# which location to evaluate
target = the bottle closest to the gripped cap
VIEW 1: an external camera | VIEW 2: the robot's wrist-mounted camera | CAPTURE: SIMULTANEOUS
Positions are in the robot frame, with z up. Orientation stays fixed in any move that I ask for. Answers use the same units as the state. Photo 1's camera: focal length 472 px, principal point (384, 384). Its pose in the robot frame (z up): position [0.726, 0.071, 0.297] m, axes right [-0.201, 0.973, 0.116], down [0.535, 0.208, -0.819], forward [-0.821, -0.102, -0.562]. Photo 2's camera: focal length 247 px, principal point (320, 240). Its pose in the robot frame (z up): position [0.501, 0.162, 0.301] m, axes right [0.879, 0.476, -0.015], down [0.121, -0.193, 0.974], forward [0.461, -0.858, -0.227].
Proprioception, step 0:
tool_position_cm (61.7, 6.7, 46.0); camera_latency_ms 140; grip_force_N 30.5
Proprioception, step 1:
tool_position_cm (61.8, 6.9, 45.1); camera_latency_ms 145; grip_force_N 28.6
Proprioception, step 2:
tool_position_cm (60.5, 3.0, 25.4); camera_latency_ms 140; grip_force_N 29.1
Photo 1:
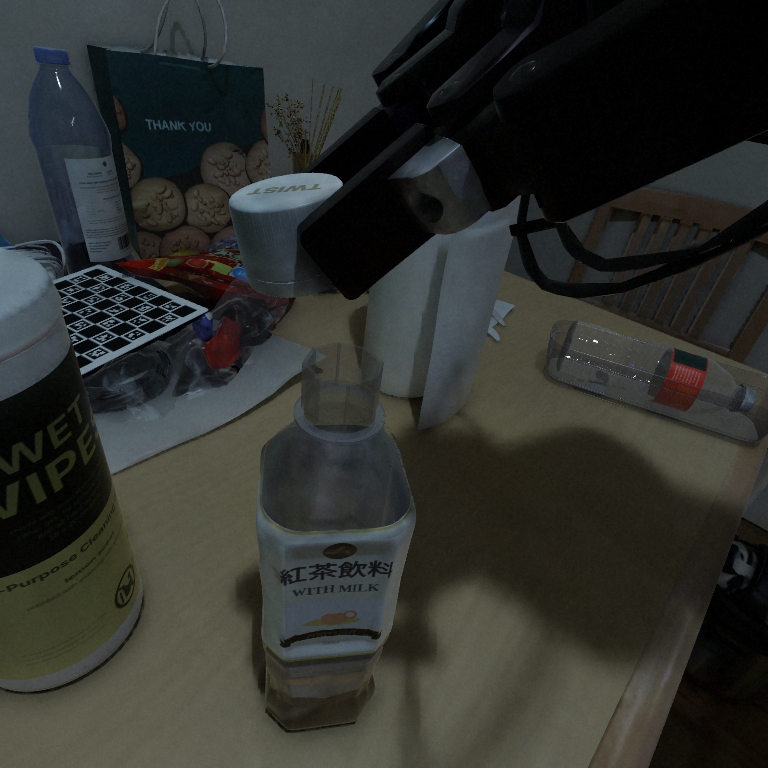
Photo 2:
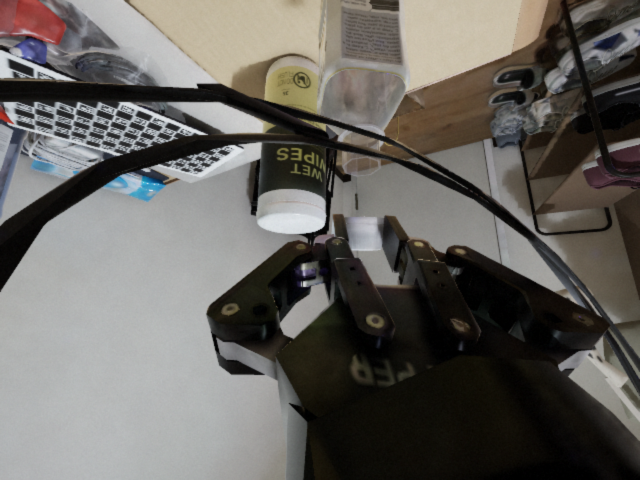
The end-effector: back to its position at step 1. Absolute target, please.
(61.8, 6.9, 45.1)
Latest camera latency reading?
140 ms
